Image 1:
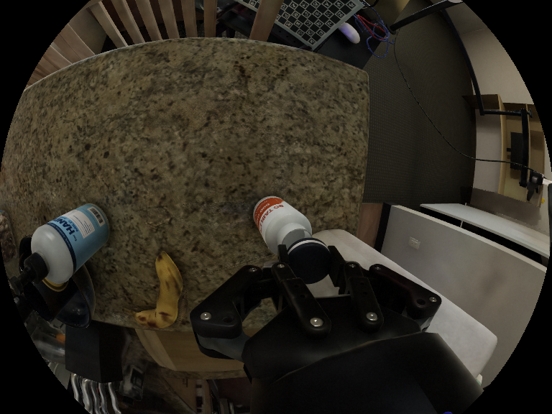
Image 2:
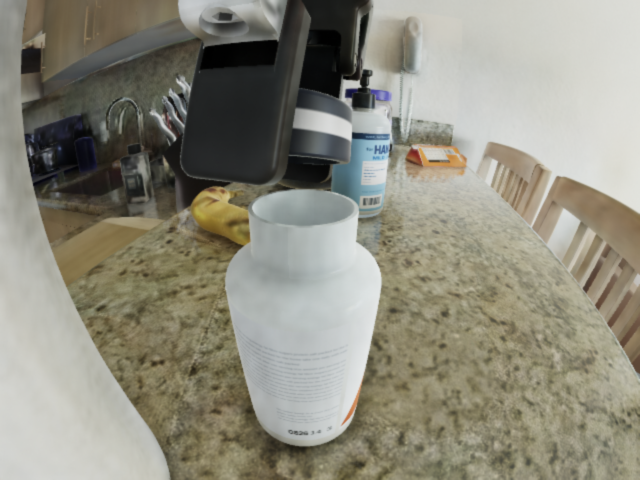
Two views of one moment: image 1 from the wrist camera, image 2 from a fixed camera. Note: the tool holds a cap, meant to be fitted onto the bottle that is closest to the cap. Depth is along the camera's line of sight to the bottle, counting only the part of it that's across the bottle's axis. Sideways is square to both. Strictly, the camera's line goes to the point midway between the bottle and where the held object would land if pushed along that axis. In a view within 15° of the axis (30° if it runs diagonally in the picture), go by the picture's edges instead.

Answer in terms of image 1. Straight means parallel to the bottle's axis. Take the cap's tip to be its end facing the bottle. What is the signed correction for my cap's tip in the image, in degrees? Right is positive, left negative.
-12°
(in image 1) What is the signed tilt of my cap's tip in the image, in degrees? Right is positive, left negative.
12°
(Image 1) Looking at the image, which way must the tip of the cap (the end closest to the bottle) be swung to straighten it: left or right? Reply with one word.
left
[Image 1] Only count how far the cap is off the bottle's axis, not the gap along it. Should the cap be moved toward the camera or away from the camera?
toward the camera
